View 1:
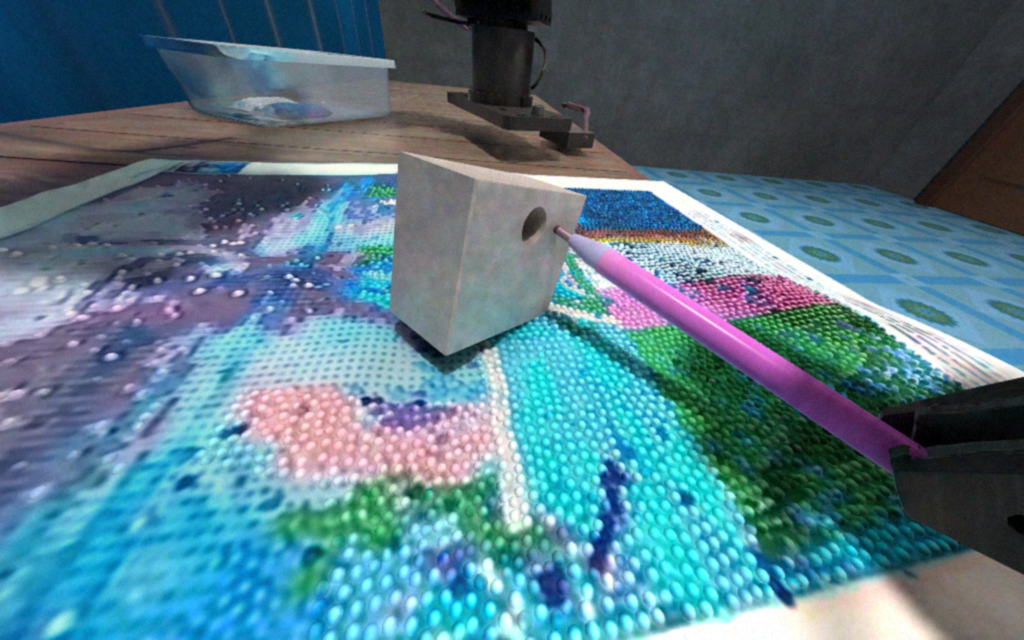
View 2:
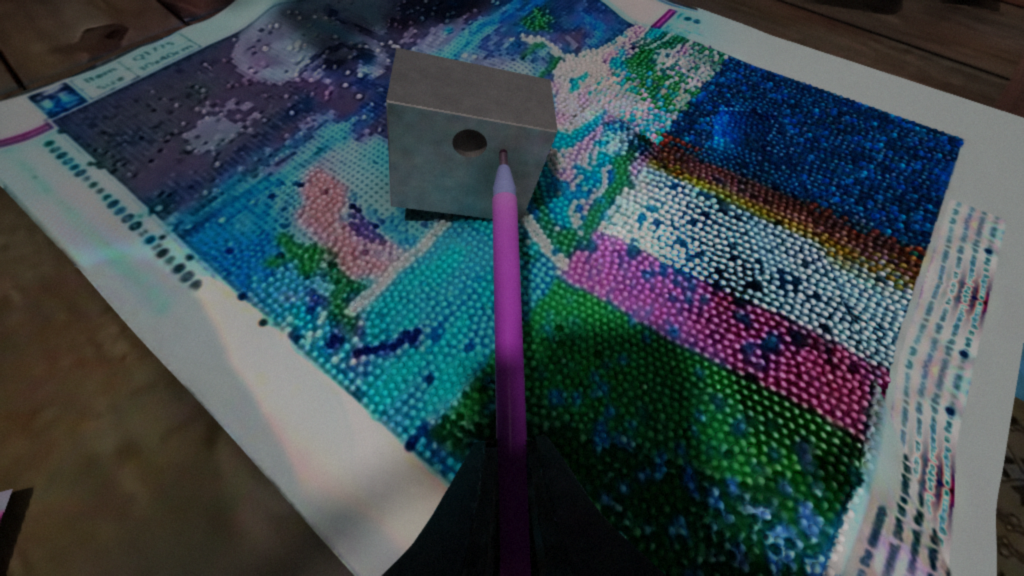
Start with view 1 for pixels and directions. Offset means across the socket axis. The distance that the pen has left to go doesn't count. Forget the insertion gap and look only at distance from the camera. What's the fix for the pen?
Move it toward the camera.
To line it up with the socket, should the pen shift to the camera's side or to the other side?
the camera's side
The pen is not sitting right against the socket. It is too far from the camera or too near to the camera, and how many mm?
Too far from the camera, by 10.1 mm.
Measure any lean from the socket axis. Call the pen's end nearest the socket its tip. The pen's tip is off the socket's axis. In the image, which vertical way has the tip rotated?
Up
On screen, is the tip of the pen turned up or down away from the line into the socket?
up
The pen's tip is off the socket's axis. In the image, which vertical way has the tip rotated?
Up
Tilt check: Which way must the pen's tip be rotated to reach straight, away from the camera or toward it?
The tip must be rotated 4° away from the camera.
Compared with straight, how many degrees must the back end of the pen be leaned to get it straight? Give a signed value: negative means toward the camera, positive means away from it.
-4°
